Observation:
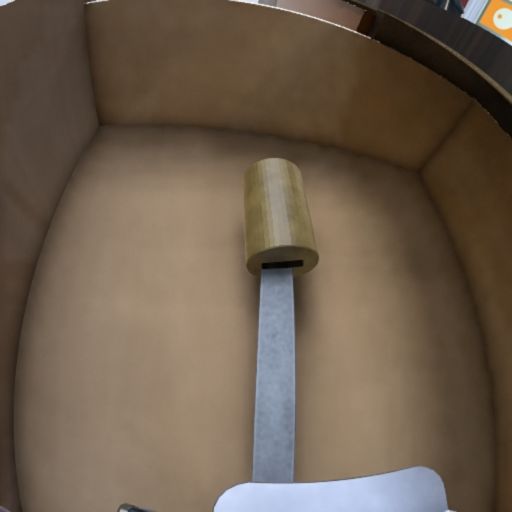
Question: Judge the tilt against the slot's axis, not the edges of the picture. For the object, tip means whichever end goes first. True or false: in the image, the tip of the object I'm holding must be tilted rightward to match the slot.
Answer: False

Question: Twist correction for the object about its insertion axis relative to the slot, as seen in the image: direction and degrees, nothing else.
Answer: clockwise 6°

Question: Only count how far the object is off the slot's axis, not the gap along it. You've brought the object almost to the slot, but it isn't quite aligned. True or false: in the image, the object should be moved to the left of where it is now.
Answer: False

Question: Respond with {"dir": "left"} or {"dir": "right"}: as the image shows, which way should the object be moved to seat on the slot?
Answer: {"dir": "right"}
